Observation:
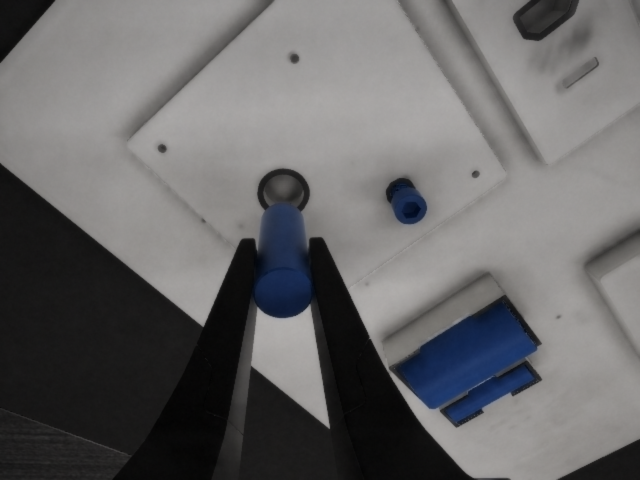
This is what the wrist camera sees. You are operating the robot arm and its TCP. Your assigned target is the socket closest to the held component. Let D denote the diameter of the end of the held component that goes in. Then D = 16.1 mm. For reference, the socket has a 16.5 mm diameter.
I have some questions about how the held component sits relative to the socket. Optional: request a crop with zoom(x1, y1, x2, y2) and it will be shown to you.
zoom(220, 110, 430, 320)
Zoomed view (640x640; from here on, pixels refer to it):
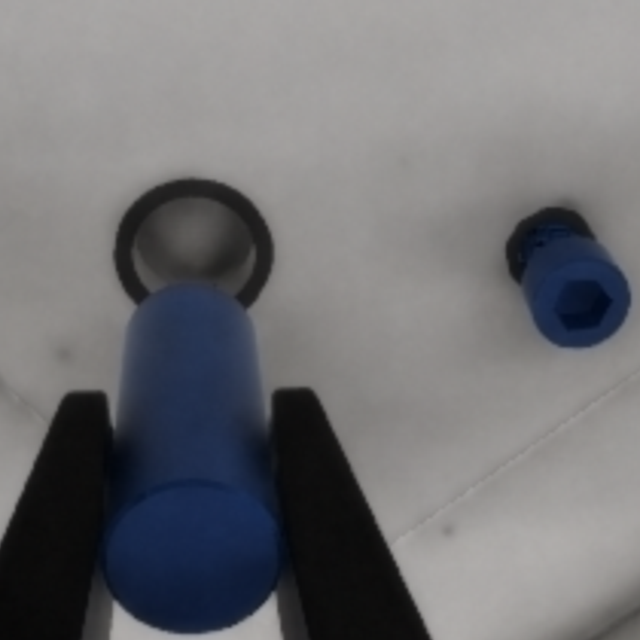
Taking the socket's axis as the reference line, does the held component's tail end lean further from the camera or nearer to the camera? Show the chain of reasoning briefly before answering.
Leading end at (190, 343)
50 mm back along its center line: (197, 559)
If it were straight, that would be at (184, 587)
The difference has a component of 27.5 px nearer to the camera
At about 9.33 px/mm, that's 27.5 / 9.33 = 2.9 mm
Its tail end leans asin(2.9 / 50) = 3° that way, so its leading end points further from the camera
=> nearer
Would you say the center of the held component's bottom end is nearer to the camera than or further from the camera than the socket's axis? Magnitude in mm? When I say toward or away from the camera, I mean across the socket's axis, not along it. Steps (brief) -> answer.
Leading end at (190, 343), socket at (193, 255)
Gap along the axis ≈ 24.6 mm
Pushed straight in, it lands at (192, 265)
Its miss has a component of 10.5 px further from the camera
Scale that way ≈ 6.81 px/mm
Offset = 10.5 / 6.81 = 1.5 mm
=> 1.5 mm further
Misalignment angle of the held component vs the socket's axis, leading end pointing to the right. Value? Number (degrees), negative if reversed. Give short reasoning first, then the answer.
Leading end at (190, 343)
50 mm back along its center line: (197, 559)
If it were straight, that would be at (184, 587)
The difference has a component of 12.3 px to the right
At about 11.35 px/mm, that's 12.3 / 11.35 = 1.1 mm
Its tail end leans asin(1.1 / 50) = 1° that way, so its leading end points to the left
=> -1
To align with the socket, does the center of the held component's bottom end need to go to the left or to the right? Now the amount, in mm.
0.2 mm right
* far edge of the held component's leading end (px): (189, 403)
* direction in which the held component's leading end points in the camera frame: [-0.09, -0.41, 0.91]
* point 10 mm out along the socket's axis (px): (193, 284)
